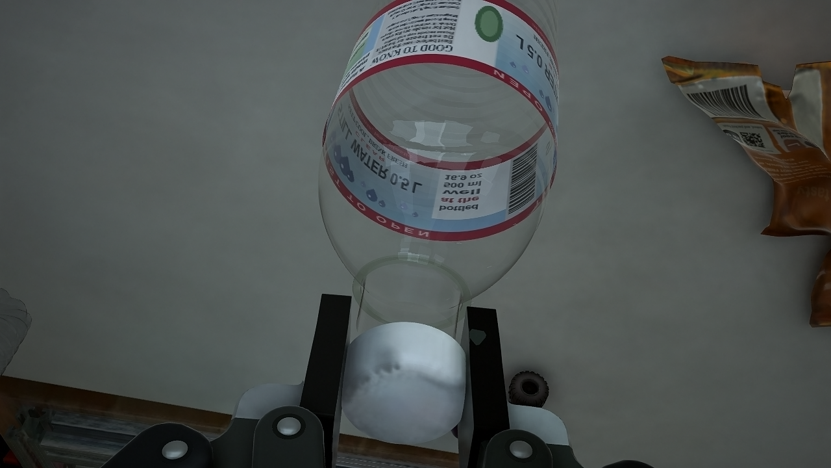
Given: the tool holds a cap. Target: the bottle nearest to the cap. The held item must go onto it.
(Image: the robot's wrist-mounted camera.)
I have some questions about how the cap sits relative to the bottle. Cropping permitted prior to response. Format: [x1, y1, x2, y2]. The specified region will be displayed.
[310, 248, 530, 468]
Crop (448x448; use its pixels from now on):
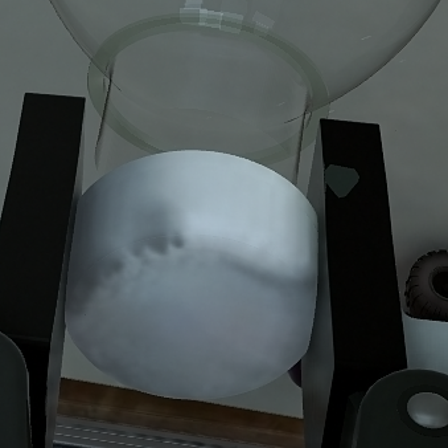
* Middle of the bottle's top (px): [195, 171]
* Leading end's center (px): [194, 241]
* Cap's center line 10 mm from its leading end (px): [192, 311]
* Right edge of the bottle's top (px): [297, 188]
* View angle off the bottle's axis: 55°
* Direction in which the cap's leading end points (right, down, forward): [0.01, -0.60, 0.80]
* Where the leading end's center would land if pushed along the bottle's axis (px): [199, 208]
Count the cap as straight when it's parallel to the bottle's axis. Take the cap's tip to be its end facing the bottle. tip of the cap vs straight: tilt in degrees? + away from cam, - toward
+12°
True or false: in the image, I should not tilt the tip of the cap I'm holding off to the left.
True
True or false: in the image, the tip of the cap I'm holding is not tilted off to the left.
False
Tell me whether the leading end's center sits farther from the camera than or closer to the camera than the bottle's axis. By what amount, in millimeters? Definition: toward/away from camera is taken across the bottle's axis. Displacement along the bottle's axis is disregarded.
7.2 mm farther
